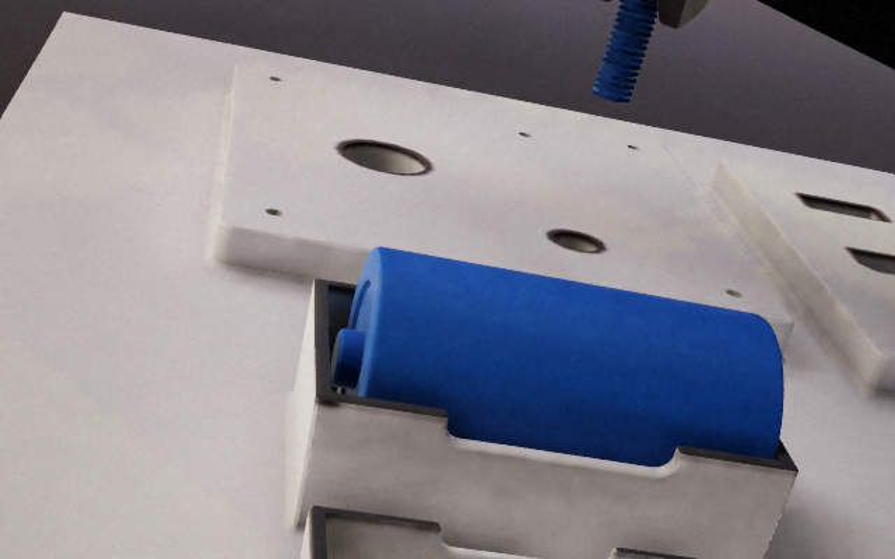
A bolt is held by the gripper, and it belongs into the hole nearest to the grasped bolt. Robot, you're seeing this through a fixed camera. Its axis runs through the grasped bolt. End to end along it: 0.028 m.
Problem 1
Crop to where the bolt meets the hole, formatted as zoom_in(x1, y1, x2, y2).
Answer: zoom_in(370, 0, 790, 420)
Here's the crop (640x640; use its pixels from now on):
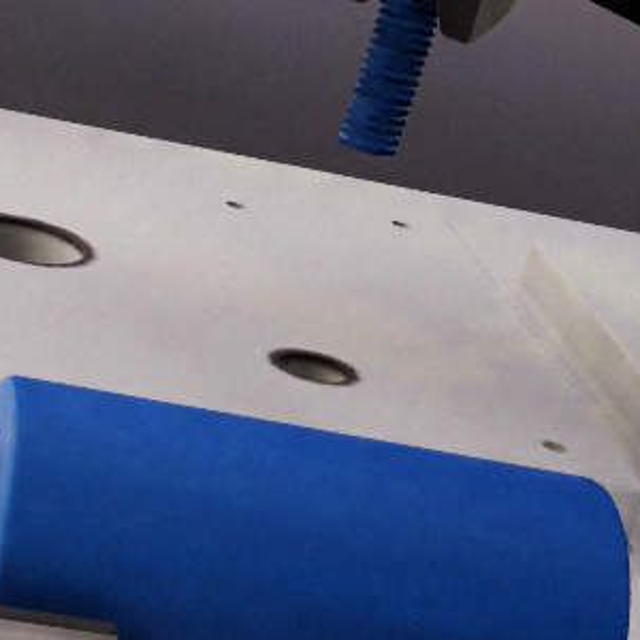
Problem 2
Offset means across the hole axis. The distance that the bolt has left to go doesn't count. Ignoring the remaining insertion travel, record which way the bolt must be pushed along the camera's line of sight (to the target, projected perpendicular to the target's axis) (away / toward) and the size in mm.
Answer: Away, 2.6 mm
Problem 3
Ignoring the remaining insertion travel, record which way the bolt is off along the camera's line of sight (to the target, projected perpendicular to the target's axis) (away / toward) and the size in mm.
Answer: Toward, 2.6 mm
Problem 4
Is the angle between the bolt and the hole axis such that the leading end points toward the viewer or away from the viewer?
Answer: Toward
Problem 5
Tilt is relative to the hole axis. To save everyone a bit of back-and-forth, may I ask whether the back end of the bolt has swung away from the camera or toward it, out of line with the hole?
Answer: Away
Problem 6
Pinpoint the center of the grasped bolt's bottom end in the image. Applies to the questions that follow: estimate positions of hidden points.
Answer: (365, 149)
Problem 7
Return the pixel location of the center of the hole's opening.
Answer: (314, 367)
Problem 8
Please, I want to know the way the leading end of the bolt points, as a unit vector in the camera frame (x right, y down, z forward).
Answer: [-0.28, 0.92, 0.27]
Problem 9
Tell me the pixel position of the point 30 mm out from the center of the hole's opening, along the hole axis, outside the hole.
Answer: (374, 152)
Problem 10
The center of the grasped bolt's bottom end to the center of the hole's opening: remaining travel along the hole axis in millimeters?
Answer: 30.7 mm
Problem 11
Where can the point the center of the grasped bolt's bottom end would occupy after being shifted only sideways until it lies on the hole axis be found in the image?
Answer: (375, 147)
